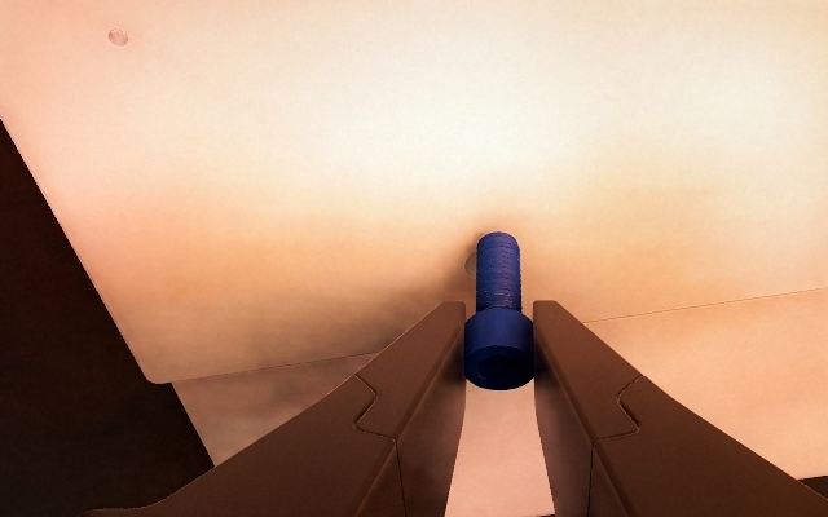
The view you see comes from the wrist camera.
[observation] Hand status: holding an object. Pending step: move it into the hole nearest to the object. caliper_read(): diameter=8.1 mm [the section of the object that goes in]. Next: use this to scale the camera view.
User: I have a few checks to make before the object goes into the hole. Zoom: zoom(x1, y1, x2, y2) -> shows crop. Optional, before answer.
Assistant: zoom(370, 150, 640, 420)
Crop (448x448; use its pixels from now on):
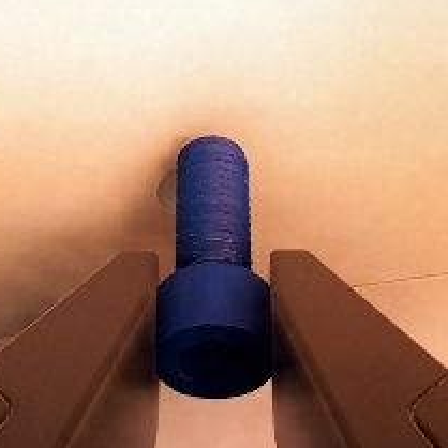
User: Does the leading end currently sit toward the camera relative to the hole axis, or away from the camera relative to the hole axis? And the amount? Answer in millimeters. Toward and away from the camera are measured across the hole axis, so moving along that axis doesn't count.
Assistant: toward, 6.7 mm
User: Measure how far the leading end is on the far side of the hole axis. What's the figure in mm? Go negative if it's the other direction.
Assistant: -6.7
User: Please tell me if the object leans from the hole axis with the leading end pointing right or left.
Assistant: right
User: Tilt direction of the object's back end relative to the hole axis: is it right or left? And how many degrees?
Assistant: left, 10°
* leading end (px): (212, 161)
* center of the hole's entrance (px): (195, 190)
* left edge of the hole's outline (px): (158, 198)
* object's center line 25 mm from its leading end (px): (214, 335)
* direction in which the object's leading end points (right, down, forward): [0.07, -0.71, 0.70]
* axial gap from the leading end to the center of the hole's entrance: 2.7 mm
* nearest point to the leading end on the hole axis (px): (198, 205)
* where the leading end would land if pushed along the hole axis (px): (208, 145)
